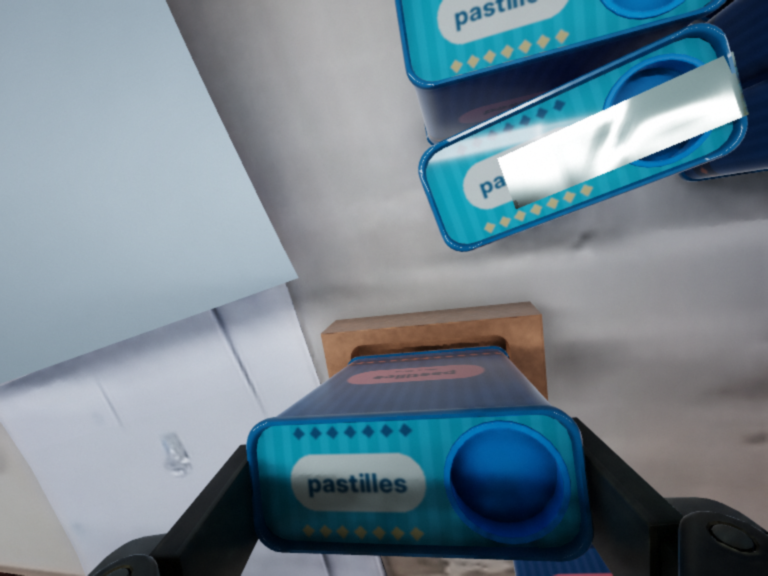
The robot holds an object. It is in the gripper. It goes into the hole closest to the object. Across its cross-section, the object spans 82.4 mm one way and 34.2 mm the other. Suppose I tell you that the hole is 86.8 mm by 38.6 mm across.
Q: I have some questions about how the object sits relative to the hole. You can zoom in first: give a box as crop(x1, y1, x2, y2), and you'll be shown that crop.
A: crop(270, 236, 610, 576)
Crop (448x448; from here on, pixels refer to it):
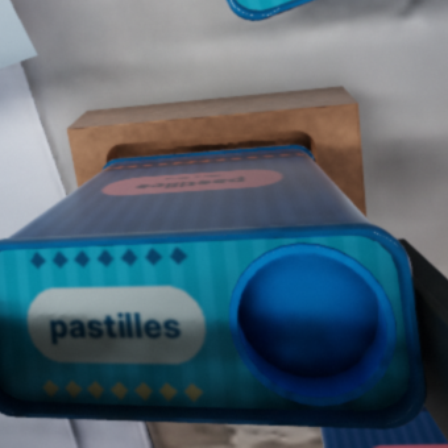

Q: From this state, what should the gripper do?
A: Swing the object's rear end 12° further from the camera, pivoting on its leading end. Then guide it straight in.
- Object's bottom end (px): [207, 195]
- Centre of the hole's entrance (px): [209, 181]
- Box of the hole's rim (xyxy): [103, 128, 322, 227]
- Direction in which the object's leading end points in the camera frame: [0.19, 0.02, 0.98]
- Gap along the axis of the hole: 14.2 mm
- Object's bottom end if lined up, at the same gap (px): [207, 197]
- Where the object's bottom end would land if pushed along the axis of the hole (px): [209, 179]
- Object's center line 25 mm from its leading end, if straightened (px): [201, 230]
